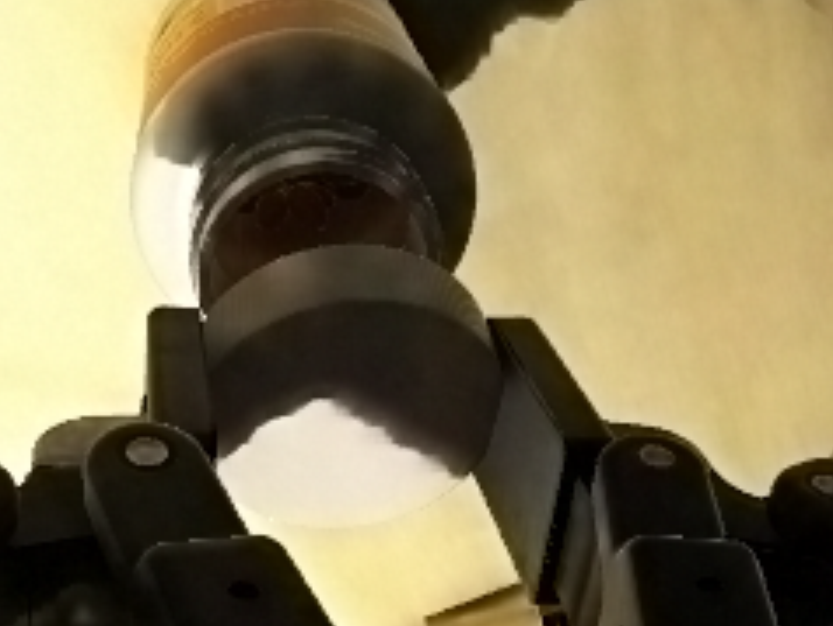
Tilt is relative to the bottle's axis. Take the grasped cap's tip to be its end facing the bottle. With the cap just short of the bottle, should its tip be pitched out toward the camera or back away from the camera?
Back away from the camera
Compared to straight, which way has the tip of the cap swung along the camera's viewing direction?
Toward the camera
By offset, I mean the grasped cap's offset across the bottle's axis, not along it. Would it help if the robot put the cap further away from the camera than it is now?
No
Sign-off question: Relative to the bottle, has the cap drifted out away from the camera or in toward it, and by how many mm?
Out away from the camera, 5.3 mm
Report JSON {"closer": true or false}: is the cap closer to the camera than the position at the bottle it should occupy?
{"closer": false}
